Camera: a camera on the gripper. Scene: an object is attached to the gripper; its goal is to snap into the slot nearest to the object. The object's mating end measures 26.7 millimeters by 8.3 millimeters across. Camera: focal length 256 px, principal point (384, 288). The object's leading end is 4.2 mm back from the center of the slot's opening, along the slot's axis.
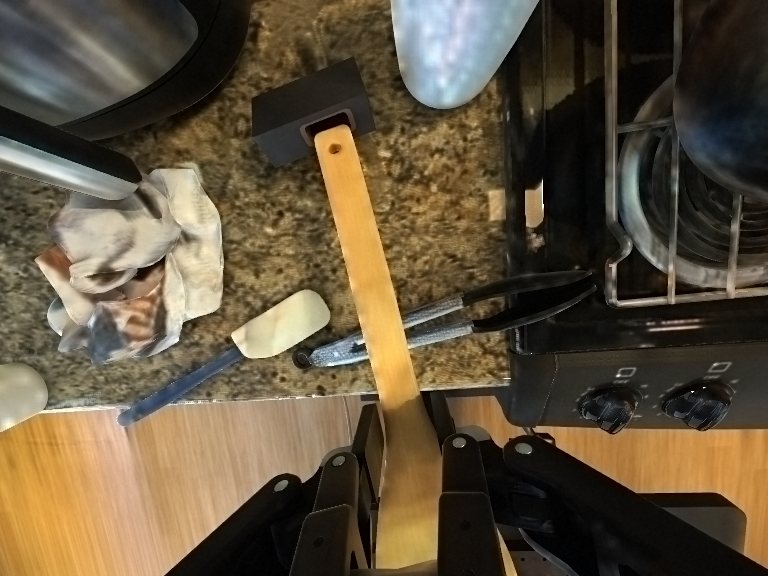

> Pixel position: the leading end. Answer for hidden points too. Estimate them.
(331, 131)
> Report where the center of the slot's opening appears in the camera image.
(328, 128)
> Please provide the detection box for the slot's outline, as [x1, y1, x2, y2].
[303, 110, 352, 144]
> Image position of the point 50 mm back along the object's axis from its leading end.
(346, 189)
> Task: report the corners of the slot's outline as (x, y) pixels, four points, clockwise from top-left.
(303, 127), (346, 110), (352, 129), (312, 144)
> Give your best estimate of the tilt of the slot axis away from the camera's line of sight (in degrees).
32°
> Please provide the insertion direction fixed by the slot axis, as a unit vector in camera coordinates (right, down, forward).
[-0.23, -0.87, 0.43]
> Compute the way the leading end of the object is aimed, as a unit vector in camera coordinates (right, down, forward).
[-0.25, -0.93, 0.27]
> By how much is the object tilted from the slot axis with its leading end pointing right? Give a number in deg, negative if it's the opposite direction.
-1
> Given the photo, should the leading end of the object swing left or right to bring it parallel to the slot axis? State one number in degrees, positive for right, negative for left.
1
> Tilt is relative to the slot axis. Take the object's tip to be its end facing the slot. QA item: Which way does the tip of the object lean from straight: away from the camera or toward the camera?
The tip leans 9° toward the camera.
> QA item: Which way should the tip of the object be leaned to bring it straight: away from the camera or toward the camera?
The tip should be leaned 9° away from the camera.
